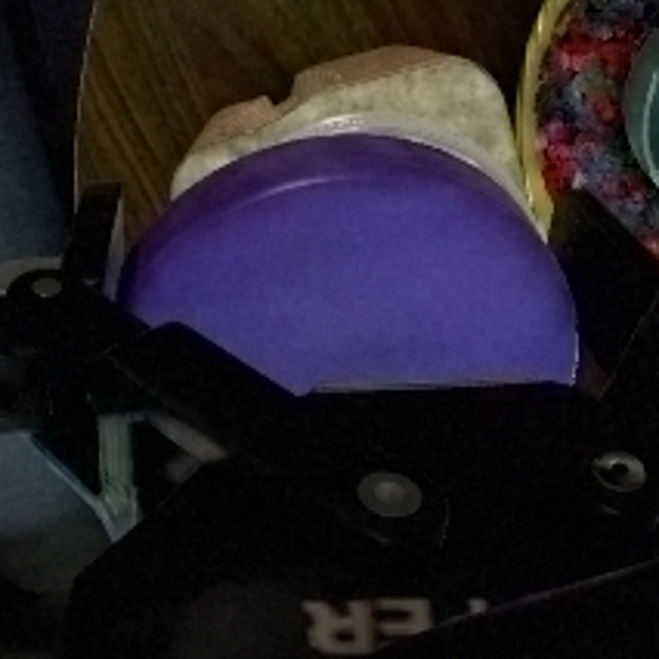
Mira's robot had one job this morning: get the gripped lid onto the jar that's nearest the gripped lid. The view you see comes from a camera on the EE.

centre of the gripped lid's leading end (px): (336, 353)
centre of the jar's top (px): (382, 299)
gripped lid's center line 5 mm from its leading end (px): (340, 368)
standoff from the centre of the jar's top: 37.5 mm
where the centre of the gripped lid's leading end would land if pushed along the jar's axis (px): (326, 295)
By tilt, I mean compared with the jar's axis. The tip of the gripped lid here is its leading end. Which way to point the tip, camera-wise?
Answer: Away from the camera.
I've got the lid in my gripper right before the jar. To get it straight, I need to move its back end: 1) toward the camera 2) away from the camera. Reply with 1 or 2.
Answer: 1
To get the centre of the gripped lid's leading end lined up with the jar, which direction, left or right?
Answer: right
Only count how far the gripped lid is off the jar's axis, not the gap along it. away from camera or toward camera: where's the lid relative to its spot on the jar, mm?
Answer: toward camera, 5.1 mm
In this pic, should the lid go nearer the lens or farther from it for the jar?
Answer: Farther
